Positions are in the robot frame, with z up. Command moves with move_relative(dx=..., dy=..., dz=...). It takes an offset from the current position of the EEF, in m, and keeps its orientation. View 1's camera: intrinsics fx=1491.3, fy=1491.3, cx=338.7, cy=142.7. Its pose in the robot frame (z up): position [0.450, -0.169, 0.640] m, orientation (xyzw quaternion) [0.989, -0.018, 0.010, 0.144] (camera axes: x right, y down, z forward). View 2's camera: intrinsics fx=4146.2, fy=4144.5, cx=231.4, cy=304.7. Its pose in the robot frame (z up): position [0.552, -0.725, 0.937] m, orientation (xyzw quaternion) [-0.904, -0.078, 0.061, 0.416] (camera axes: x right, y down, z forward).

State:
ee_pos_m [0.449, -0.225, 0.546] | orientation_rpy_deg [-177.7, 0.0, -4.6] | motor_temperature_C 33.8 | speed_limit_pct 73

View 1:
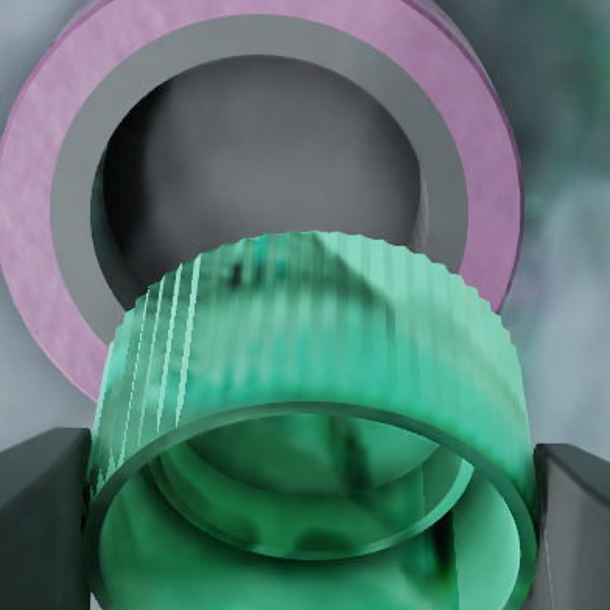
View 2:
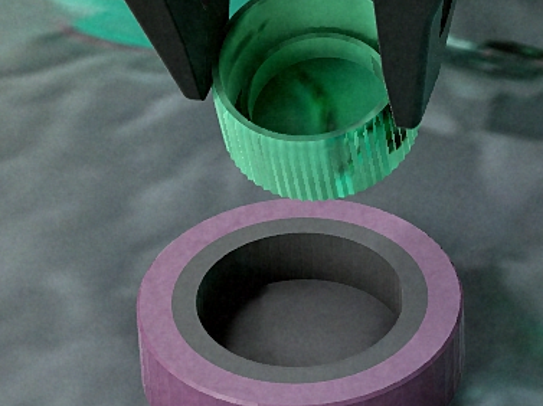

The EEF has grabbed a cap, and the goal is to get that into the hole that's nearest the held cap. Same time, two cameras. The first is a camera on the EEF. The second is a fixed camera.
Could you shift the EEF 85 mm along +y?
move_relative(dx=0.000, dy=0.085, dz=0.000)
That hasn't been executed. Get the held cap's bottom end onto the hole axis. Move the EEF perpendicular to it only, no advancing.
move_relative(dx=-0.005, dy=0.000, dz=0.000)
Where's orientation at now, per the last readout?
[-177.7, 0.0, -4.6]
